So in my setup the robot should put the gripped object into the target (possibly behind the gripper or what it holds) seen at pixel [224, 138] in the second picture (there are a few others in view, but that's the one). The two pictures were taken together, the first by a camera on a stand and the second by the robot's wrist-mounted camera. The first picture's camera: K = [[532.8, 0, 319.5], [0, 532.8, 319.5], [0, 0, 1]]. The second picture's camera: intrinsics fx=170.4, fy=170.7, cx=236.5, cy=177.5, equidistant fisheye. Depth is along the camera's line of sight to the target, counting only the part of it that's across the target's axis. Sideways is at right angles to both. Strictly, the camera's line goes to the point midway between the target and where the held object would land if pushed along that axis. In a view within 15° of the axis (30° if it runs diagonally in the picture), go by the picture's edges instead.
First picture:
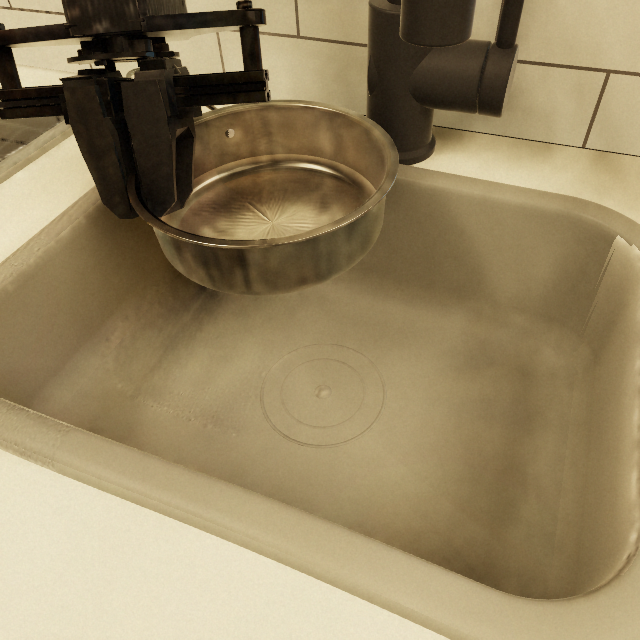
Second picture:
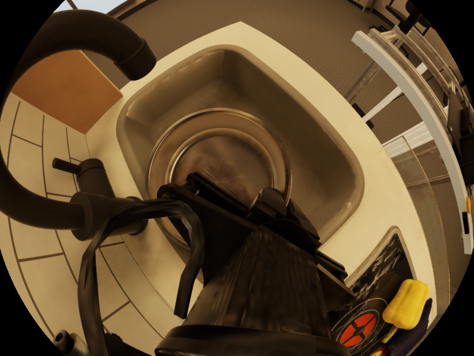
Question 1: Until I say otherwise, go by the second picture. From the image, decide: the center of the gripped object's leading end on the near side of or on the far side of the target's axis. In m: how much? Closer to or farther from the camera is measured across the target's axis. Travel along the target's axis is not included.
0.033 m to the near side

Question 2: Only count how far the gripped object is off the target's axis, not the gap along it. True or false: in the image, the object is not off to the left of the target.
False
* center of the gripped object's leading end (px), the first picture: (272, 224)
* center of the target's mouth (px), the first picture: (311, 283)
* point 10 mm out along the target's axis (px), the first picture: (309, 262)
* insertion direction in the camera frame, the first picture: [0.04, 0.68, 0.73]
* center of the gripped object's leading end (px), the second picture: (219, 182)
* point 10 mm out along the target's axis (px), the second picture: (223, 133)
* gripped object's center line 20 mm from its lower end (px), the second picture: (215, 178)
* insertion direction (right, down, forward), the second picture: [0.04, 0.17, 0.98]
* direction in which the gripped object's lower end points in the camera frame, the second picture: [0.03, 0.17, 0.98]
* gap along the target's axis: 0.001 m
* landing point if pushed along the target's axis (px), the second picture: (219, 182)
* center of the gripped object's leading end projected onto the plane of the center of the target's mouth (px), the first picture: (273, 227)
